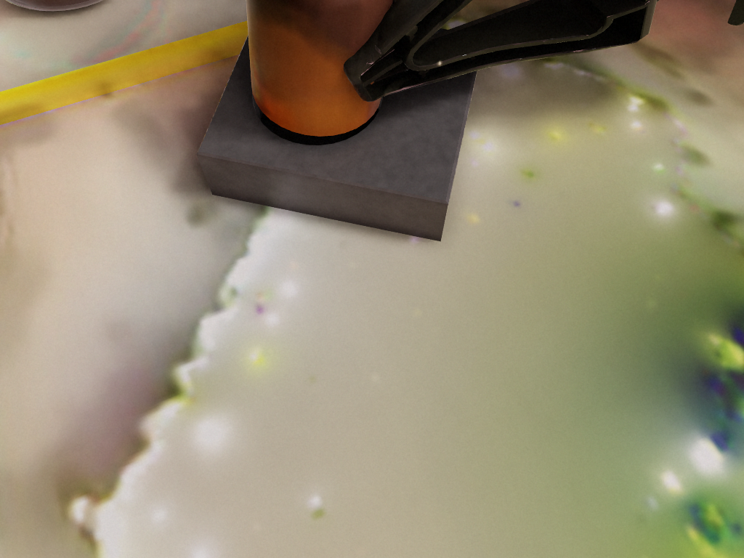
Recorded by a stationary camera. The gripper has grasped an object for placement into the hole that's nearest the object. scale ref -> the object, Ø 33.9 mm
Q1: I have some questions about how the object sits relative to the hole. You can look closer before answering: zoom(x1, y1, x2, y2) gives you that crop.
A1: zoom(190, 0, 400, 210)
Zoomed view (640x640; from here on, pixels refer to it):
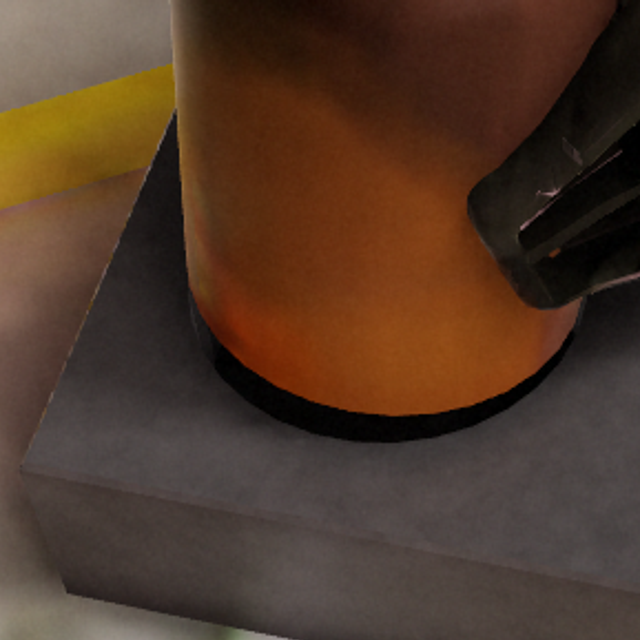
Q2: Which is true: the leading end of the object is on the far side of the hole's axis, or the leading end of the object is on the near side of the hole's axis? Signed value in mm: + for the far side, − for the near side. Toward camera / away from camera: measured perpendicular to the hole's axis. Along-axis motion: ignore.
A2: -0.6
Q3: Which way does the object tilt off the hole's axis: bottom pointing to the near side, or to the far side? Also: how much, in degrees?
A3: near side, 2°
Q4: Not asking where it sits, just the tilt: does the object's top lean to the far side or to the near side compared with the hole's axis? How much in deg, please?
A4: far side, 2°
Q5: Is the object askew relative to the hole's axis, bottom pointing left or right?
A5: left
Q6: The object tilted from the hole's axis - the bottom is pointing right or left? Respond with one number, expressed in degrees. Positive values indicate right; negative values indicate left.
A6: -6
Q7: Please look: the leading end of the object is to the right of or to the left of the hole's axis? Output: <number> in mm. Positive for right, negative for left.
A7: 0.1
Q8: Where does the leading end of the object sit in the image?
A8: (387, 262)
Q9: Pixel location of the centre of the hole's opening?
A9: (388, 281)
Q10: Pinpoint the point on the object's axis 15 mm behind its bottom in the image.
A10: (394, 123)
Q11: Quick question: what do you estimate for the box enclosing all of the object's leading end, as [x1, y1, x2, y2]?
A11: [186, 122, 583, 415]
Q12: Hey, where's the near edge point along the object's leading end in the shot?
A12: (404, 415)
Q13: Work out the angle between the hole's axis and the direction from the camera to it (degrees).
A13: 42°
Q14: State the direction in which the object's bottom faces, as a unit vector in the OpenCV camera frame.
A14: [-0.11, 0.48, 0.87]
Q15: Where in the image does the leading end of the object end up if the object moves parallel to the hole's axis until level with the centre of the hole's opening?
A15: (389, 286)
